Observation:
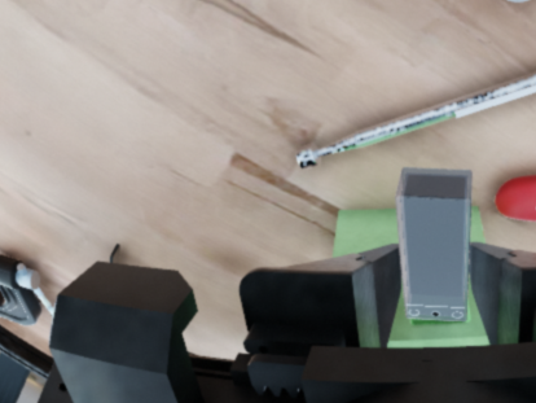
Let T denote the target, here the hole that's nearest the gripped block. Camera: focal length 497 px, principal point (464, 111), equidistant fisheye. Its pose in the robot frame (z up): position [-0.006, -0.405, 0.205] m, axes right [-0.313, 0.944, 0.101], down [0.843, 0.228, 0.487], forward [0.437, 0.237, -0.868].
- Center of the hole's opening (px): (439, 306)
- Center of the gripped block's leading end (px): (437, 305)
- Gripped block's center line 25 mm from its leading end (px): (436, 264)
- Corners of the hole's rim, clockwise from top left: (409, 292), (466, 289), (471, 321), (410, 325)
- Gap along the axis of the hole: 10.5 mm
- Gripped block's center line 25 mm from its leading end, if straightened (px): (437, 264)
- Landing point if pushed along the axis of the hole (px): (437, 320)
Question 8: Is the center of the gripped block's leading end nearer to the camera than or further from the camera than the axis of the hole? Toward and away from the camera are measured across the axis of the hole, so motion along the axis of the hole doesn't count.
Nearer
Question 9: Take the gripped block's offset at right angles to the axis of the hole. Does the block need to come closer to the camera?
No.
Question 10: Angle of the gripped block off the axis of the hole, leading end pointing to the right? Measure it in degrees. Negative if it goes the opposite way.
1
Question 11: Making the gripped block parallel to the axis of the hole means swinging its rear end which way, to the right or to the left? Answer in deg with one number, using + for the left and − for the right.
-1
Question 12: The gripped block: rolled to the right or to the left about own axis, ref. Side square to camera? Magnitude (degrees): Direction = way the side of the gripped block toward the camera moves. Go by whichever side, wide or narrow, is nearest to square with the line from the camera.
5° left
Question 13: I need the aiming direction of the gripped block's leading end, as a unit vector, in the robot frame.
[0.96, 0.29, 0.01]
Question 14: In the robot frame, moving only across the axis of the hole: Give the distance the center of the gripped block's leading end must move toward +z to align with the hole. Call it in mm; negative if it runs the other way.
-7.4
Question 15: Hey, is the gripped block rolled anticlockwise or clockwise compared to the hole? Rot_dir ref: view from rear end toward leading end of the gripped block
Clockwise
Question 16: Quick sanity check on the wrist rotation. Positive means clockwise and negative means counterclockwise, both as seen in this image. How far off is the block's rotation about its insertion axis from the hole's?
8°
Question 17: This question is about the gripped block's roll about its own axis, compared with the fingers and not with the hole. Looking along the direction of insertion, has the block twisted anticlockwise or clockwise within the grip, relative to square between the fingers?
clockwise
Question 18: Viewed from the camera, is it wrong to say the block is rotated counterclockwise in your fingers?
Yes
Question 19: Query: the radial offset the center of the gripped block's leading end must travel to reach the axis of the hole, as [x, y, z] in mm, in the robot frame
[-0.3, 1.1, -7.4]
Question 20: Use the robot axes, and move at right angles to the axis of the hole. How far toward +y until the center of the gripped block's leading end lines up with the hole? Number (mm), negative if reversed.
1.1
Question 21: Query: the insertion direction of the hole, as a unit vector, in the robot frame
[0.96, 0.28, 0.00]
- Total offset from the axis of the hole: 7.5 mm
